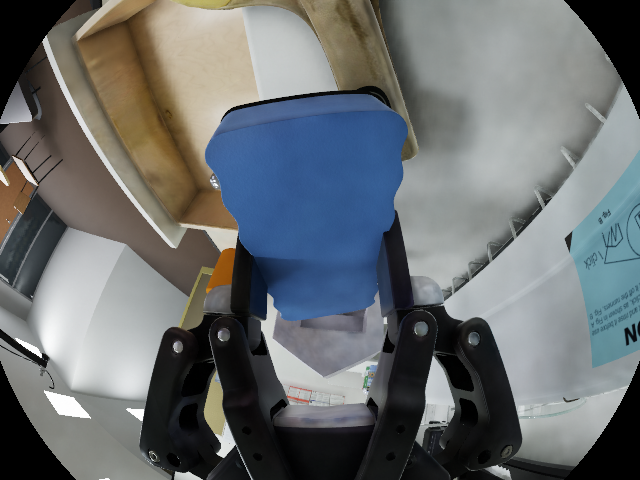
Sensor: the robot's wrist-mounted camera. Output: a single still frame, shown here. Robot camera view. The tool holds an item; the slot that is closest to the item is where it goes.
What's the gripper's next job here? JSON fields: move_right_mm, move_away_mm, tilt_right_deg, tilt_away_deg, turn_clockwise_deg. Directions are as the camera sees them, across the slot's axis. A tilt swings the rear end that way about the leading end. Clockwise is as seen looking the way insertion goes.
{"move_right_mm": 0.2, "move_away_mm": 0.1, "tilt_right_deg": -1, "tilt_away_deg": -7, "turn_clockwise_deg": 16}
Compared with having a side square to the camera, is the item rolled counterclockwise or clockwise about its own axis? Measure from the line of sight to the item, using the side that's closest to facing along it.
counterclockwise
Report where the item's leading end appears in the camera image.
(326, 299)
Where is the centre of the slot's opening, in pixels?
(329, 315)
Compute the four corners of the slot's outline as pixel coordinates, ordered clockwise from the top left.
(295, 297), (367, 303), (366, 332), (290, 326)
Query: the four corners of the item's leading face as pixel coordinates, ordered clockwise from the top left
(286, 290), (360, 277), (369, 308), (289, 322)
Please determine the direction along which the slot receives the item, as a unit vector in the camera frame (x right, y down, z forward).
[0.08, 0.57, 0.82]
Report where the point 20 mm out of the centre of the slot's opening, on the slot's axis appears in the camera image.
(328, 306)
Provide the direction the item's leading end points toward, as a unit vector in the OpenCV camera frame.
[0.08, 0.66, 0.75]
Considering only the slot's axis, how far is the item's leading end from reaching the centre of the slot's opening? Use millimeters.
Hard to tell at this size: roughly 23 to 41 mm. A closer look would help.
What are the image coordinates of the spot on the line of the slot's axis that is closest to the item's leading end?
(327, 299)
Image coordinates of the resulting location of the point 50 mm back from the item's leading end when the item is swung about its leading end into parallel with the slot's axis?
(319, 255)
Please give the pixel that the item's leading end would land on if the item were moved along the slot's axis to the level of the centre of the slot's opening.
(329, 315)
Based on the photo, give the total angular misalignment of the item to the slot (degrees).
7°
